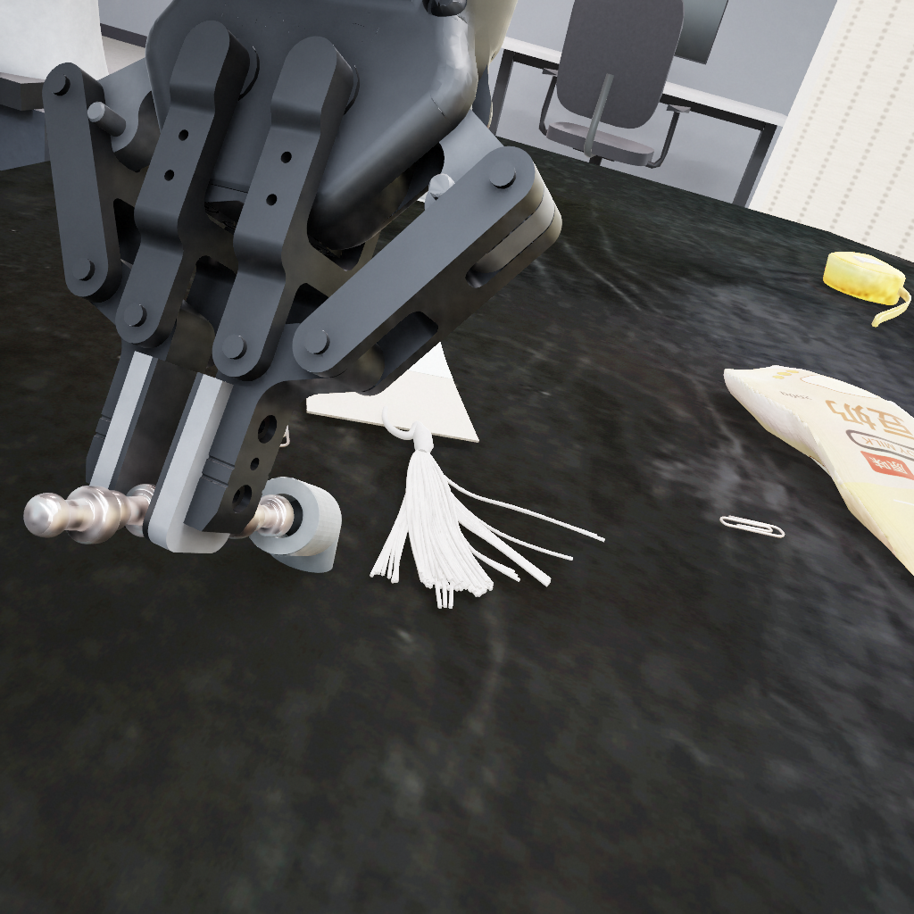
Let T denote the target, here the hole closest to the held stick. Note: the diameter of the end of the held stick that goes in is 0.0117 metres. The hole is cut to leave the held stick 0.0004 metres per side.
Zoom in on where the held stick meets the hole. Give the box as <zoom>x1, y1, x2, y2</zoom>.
<zoom>210, 460, 310, 560</zoom>
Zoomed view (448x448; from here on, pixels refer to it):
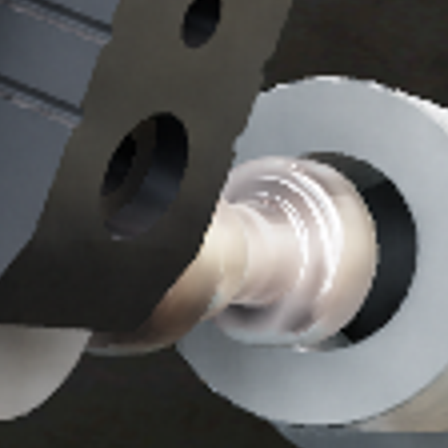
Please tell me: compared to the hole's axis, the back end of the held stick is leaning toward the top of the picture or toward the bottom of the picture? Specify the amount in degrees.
down, 6°
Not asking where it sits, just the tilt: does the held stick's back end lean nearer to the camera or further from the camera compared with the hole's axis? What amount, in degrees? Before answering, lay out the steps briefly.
If it were straight, the held stick would be seen about 17° from end-on
It's seen about 32° from end-on
Its back end leans 32 - 17 = 15° further from the camera, so its leading end points nearer to the camera
So: further, 15°
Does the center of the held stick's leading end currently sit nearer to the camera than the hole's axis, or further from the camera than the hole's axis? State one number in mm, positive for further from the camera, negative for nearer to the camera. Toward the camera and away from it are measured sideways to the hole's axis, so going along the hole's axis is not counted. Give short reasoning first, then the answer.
Leading end at (305, 252), hole at (321, 251)
Gap along the axis ≈ 2.4 mm
Pushed straight in, it lands at (316, 254)
Its miss has a component of 3.7 px further from the camera
Scale that way ≈ 15.65 px/mm
Offset = 3.7 / 15.65 = 0.2 mm
So: 0.2
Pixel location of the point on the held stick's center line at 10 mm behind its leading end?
(212, 253)
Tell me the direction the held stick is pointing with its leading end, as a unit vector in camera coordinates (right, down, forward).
[0.35, 0.06, 0.94]
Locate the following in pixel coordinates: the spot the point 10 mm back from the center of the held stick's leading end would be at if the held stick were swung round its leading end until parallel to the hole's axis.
(256, 242)
